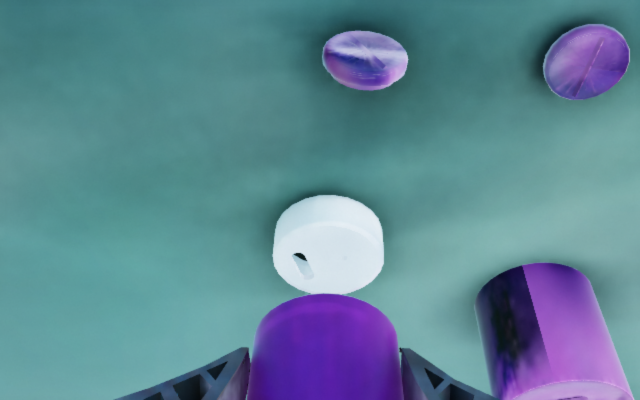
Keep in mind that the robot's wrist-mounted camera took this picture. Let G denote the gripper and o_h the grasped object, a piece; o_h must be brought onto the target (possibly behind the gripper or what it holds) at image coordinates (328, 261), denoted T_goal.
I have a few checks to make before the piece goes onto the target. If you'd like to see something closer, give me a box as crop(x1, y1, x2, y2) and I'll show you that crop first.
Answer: crop(150, 130, 420, 400)
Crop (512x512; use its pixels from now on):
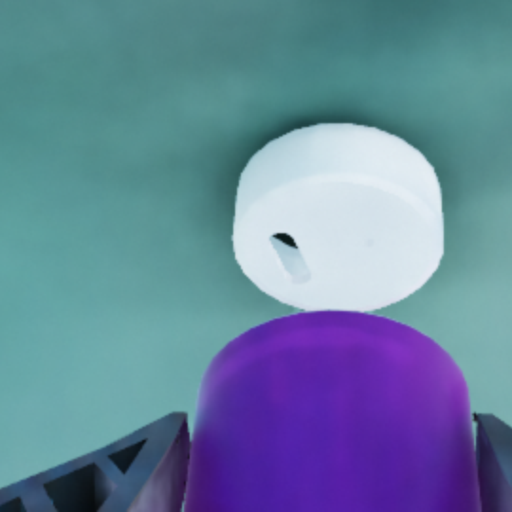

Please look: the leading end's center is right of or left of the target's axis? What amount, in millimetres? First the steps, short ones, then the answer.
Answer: Leading end at (333, 403), target at (338, 249)
Gap along the axis ≈ 17.1 mm
Pushed straight on, it lands at (334, 274)
Its miss has a component of 3.8 px left
Scale that way ≈ 9.12 px/mm
Offset = 3.8 / 9.12 = 0.4 mm
Answer: Left, 0.4 mm

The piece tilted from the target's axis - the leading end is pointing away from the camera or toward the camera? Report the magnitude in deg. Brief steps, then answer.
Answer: Leading end at (333, 403)
10 mm back along its center line: (332, 486)
If it were straight, that would be at (332, 492)
The difference has a component of 5.0 px toward the camera
At about 5.71 px/mm, that's 5.0 / 5.71 = 0.9 mm
Its rear end leans asin(0.9 / 10) = 5° that way, so its leading end points away from the camera
Answer: Away, 5°

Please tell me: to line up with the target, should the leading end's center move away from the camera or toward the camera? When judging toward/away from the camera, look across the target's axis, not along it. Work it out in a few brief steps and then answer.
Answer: Leading end at (333, 403), target at (338, 249)
Gap along the axis ≈ 17.1 mm
Pushed straight on, it lands at (334, 274)
Its miss has a component of 25.1 px away from the camera
Scale that way ≈ 6.05 px/mm
Offset = 25.1 / 6.05 = 4.1 mm
Answer: Toward

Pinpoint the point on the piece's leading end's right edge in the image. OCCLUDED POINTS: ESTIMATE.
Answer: (469, 404)

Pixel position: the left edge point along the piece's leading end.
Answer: (197, 402)

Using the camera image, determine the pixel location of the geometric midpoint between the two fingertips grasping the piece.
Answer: (333, 493)

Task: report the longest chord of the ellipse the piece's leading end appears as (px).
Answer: 271 px

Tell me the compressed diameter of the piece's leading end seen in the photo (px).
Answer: 179 px

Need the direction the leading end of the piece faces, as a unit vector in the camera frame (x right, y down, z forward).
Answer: [0.01, -0.61, 0.79]

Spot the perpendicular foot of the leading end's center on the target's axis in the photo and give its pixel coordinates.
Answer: (337, 379)
